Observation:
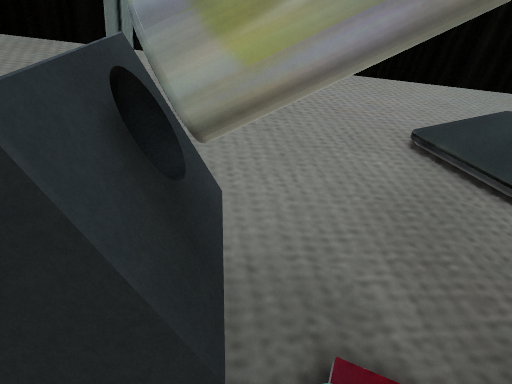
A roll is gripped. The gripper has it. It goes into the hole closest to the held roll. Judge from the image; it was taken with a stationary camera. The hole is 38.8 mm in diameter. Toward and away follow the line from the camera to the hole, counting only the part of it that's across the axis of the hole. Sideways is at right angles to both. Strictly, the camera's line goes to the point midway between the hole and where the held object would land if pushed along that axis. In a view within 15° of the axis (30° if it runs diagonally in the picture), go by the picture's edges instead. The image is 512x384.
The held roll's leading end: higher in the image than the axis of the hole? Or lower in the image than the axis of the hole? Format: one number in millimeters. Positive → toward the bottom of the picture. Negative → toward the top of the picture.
-9.4

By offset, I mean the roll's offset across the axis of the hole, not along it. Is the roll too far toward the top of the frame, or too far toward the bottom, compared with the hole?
Too far toward the top

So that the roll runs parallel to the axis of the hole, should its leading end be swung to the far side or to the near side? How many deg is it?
6 degrees to the far side

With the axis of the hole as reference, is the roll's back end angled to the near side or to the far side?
Far side

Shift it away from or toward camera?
Away

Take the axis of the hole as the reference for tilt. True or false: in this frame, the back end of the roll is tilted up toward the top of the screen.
False

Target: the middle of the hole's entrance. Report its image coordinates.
(152, 124)

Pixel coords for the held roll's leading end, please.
(166, 76)

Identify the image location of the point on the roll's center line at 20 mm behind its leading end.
(238, 42)

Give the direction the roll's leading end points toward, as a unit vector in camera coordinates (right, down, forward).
[-0.91, 0.42, 0.03]

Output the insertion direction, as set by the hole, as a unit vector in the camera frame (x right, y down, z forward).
[-0.90, 0.42, 0.14]

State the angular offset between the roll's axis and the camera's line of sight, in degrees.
83

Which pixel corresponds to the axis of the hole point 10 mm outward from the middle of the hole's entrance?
(179, 110)

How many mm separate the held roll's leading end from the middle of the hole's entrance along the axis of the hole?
15.3 mm

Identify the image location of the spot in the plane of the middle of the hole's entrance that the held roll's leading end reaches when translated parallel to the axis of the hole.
(114, 104)

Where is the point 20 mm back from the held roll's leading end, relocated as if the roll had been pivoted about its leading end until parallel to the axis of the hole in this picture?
(237, 38)

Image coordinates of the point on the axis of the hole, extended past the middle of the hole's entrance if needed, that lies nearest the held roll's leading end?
(195, 102)
